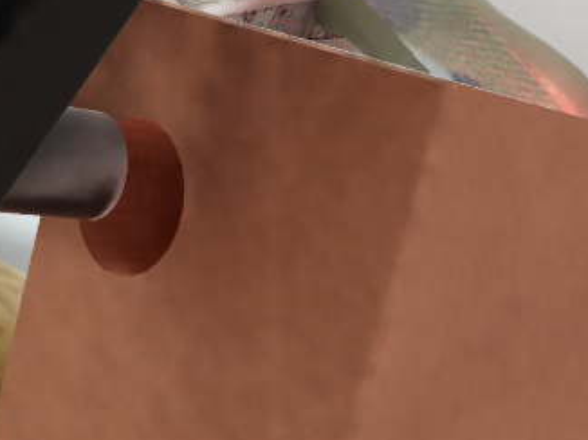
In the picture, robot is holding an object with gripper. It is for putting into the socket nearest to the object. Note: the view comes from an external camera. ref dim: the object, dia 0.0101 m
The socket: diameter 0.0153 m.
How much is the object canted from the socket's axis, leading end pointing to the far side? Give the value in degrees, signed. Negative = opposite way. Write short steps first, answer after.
Leading end at (104, 167)
10 mm back along its center line: (17, 156)
If it were straight, that would be at (19, 154)
The difference has a component of 1.6 px to the far side
At about 6.9 px/mm, that's 1.6 / 6.9 = 0.2 mm
Its rear end leans asin(0.2 / 10) = 1° that way, so its leading end points to the near side
Final answer: -1
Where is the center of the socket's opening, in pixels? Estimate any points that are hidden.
(129, 197)
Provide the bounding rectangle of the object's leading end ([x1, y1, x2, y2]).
[71, 113, 140, 221]
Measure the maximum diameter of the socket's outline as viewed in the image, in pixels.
161 px
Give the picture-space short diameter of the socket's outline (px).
106 px
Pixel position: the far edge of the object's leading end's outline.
(71, 163)
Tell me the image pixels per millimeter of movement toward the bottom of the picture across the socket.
10.4
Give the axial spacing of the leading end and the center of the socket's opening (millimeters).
3.5 mm
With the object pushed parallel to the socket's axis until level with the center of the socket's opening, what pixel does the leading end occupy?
(132, 172)
